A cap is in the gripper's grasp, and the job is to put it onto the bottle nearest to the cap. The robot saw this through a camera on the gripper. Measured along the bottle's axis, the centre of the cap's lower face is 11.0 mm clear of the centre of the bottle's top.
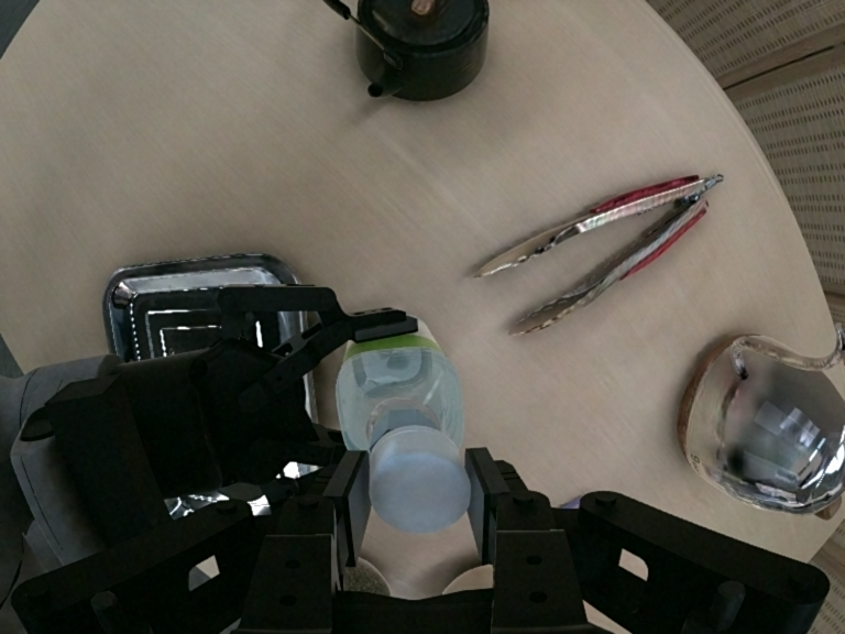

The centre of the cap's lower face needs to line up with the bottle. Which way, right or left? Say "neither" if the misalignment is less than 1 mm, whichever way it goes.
Left
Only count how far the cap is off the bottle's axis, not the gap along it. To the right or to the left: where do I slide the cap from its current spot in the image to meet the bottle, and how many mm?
To the left, 3.9 mm
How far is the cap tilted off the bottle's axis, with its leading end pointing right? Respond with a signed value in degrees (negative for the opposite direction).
1
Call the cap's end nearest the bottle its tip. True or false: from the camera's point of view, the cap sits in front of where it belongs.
True
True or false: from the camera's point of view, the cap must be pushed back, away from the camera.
True
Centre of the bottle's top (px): (404, 458)
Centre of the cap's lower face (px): (415, 465)
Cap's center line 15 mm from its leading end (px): (415, 489)
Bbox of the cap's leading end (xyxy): [369, 425, 461, 501]
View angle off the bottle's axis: 32°
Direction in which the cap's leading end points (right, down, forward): [-0.01, -0.16, 0.99]
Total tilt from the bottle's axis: 2°
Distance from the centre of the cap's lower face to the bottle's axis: 5.4 mm
